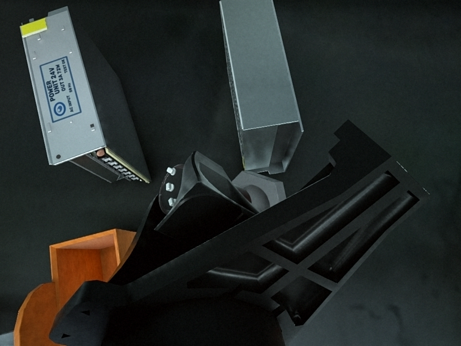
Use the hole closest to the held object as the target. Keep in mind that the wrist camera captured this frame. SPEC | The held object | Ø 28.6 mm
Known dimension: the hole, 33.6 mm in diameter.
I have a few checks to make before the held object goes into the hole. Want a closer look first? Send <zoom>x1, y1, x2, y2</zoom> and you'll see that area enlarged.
<zoom>120, 120, 300, 300</zoom>
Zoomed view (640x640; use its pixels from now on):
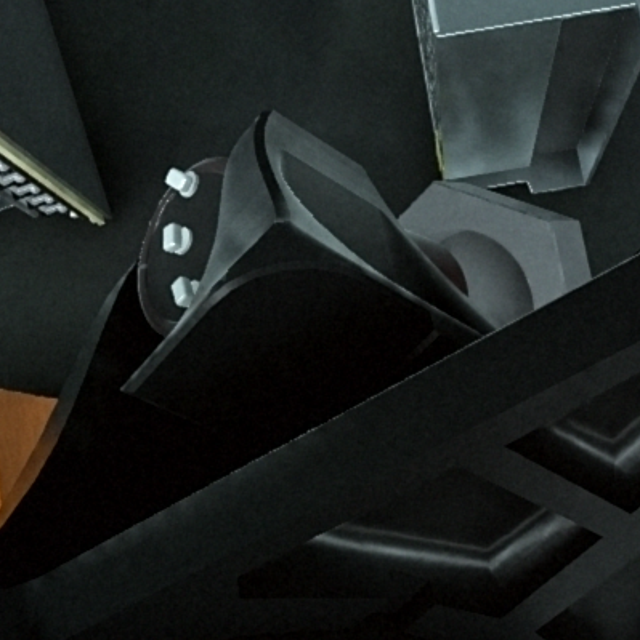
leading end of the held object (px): (410, 315)
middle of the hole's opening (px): (457, 309)
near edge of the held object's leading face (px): (472, 299)
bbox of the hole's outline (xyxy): [387, 228, 534, 391]
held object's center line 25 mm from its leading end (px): (311, 283)
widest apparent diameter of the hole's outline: 163 px
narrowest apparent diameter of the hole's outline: 145 px
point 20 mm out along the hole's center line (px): (412, 317)
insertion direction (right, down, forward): [0.49, 0.03, 0.87]
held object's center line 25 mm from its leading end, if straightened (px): (337, 327)
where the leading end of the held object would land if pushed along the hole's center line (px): (472, 305)
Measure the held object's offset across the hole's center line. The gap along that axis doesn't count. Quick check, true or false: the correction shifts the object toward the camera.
False
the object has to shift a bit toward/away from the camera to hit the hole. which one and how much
away, 3.4 mm
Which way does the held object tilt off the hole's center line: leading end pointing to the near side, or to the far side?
near side
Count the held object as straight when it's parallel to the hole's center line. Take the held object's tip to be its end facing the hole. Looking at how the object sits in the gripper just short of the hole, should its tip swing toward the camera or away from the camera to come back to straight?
Its tip should swing 12° away from the camera.
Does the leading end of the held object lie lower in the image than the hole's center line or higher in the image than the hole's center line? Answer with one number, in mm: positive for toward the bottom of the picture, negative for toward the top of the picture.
-0.4
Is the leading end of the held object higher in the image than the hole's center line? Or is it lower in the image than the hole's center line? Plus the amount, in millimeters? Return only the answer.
0.4 mm higher
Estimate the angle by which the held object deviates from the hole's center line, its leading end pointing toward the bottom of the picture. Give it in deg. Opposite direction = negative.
18
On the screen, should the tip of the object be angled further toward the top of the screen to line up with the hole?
Yes
